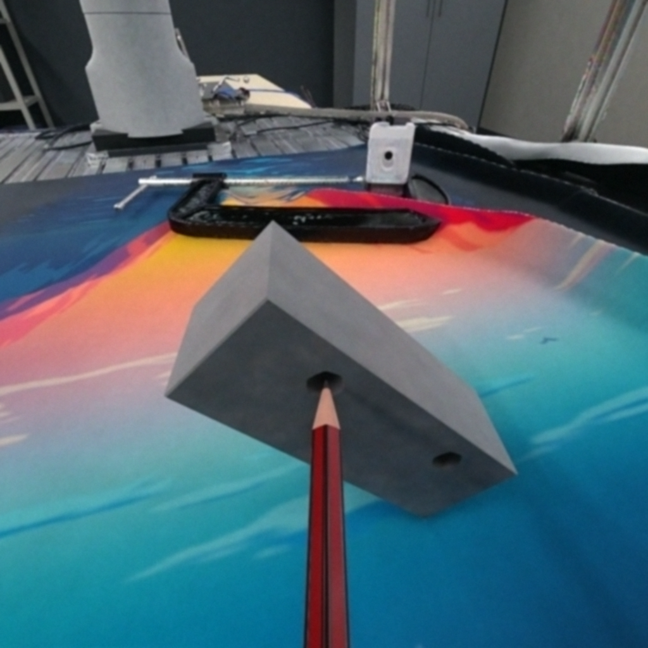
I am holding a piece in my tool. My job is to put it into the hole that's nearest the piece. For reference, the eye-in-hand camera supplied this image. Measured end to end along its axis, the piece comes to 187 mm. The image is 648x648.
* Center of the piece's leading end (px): (326, 380)
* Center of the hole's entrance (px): (325, 385)
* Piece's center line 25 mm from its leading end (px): (326, 456)
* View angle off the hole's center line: 48°
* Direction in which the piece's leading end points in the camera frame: [0.00, -0.53, 0.85]
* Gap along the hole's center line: 2.1 mm
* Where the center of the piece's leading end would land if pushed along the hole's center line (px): (325, 375)
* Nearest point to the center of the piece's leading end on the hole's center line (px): (325, 390)
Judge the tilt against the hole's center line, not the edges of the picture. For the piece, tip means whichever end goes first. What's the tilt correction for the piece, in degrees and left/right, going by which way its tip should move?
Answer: 4° left
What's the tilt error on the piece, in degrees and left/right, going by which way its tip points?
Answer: 4° right
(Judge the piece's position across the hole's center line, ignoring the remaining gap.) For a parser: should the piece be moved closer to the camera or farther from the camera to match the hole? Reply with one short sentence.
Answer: It should be moved farther from the camera.
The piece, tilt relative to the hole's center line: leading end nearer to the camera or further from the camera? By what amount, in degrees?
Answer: 7° further
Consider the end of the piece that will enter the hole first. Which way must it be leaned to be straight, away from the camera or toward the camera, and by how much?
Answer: Toward the camera, 7°
